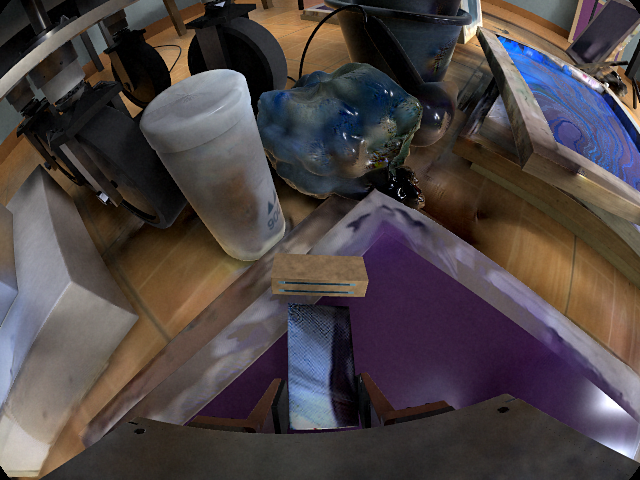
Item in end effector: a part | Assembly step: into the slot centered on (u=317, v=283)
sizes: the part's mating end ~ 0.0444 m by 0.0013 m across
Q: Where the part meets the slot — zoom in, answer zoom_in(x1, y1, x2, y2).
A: zoom_in(200, 240, 410, 450)
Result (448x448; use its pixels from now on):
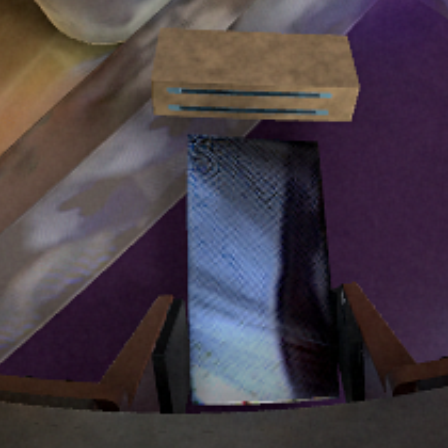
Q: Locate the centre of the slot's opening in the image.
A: [250, 93]
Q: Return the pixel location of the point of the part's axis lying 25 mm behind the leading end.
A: [256, 205]
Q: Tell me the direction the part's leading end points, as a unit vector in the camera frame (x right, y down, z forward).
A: [-0.05, -0.71, 0.70]
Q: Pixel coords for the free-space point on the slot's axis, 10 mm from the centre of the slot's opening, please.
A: [250, 115]
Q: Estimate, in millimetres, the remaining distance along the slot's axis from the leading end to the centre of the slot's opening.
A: 3.3 mm
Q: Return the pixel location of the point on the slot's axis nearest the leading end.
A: [250, 100]
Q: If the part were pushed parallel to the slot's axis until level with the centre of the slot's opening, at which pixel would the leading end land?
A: [253, 130]
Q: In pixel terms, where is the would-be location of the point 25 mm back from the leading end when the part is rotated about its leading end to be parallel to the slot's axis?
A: [255, 196]
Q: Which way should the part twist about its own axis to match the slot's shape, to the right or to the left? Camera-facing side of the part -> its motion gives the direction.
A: Left
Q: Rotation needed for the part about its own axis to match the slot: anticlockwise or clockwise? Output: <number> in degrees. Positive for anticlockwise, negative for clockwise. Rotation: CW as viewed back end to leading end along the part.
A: +4
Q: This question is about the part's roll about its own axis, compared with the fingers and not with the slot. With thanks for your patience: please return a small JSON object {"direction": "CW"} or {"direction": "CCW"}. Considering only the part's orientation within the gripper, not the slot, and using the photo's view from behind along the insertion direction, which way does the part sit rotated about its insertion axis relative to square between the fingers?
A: {"direction": "CW"}
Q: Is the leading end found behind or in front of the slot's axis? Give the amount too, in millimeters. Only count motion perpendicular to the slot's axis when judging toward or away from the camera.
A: Behind, 17.0 mm
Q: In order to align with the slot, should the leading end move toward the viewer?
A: Yes
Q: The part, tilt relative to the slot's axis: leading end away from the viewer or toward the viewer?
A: Toward
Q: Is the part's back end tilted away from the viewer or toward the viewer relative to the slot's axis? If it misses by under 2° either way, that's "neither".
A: Away
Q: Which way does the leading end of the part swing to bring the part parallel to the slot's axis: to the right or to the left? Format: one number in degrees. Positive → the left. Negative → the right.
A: -1
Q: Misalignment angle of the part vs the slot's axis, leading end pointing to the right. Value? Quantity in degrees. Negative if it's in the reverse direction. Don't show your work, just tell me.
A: -1
